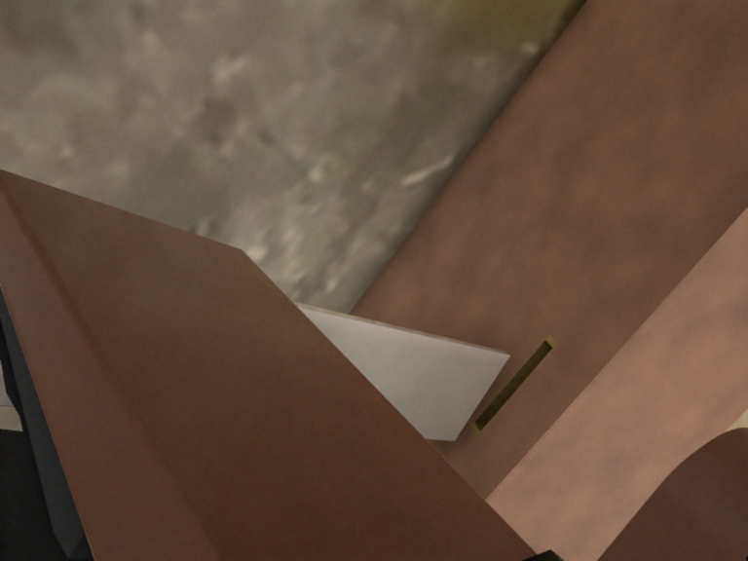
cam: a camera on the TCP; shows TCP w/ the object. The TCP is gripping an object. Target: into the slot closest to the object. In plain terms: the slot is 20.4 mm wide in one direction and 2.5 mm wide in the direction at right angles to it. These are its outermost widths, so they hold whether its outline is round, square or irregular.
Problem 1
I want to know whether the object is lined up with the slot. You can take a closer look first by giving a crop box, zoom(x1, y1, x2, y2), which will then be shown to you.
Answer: zoom(240, 191, 610, 561)
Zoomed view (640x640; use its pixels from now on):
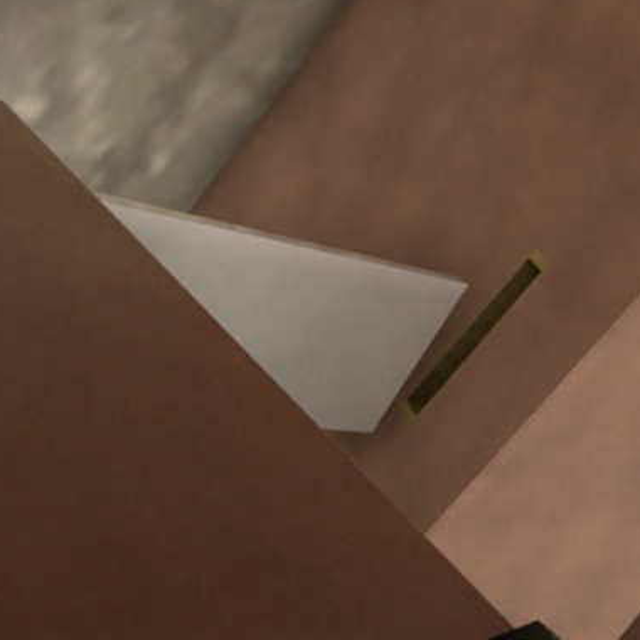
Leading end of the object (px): (416, 356)
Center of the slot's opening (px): (472, 337)
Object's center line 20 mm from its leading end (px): (293, 333)
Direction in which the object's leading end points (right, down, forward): [0.65, 0.21, 0.73]
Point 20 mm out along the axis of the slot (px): (338, 276)
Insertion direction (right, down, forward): [0.74, 0.37, 0.57]
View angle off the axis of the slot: 43°
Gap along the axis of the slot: 7 mm
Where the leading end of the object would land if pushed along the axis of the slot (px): (461, 376)

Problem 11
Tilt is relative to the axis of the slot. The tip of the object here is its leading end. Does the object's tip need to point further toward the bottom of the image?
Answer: Yes

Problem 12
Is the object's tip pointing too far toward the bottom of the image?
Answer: No

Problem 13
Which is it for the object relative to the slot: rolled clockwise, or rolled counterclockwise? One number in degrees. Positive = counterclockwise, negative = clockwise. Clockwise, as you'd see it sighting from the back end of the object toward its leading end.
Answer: 6

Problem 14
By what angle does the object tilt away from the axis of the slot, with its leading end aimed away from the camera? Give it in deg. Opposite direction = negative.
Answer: 12

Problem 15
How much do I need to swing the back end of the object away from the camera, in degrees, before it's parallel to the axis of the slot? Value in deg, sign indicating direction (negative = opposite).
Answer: 12
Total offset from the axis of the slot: 4 mm
